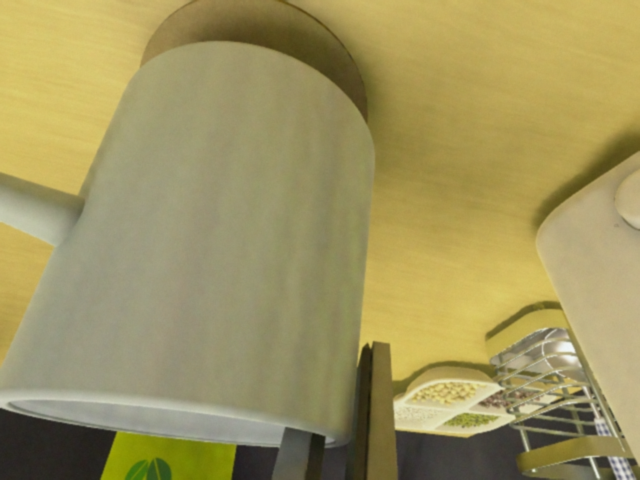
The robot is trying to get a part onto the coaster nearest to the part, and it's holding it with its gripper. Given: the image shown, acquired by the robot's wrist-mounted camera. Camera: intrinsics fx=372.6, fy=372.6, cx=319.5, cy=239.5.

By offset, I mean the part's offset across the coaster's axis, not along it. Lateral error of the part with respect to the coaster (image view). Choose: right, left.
Right
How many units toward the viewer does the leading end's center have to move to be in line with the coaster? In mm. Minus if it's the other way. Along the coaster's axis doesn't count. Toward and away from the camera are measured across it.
-10.5
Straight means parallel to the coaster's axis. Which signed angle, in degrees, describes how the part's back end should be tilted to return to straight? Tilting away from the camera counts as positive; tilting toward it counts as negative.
-8.3°
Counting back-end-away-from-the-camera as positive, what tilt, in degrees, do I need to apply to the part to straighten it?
-8.3 degrees
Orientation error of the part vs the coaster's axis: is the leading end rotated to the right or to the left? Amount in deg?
0.1 deg right
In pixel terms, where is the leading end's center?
(252, 158)
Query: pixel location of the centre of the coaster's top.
(255, 122)
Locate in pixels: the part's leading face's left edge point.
(123, 121)
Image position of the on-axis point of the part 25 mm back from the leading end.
(238, 213)
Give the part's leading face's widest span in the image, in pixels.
259
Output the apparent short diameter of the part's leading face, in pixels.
179
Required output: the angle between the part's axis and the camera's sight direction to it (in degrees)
47.1
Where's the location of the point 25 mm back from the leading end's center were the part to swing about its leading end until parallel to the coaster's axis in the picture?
(240, 206)
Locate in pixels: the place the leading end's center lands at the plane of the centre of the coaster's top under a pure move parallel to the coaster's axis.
(265, 103)
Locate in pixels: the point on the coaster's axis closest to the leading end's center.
(241, 178)
